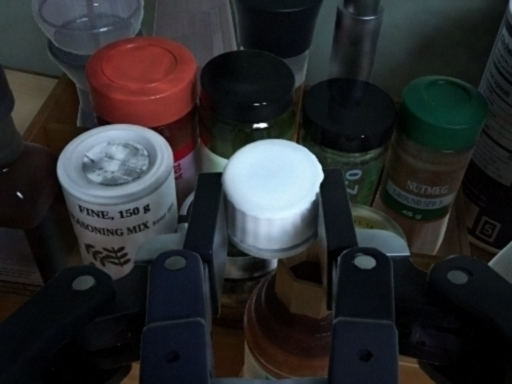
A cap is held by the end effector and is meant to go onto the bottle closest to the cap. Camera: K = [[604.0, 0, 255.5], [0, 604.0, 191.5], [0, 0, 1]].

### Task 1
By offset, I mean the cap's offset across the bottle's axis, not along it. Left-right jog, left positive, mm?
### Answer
-14.5 mm

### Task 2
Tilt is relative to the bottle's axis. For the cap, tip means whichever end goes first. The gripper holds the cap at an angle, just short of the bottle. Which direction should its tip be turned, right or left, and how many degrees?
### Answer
Left, 3.2 degrees

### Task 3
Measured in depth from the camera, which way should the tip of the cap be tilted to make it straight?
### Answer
Toward the camera

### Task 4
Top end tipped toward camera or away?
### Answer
toward
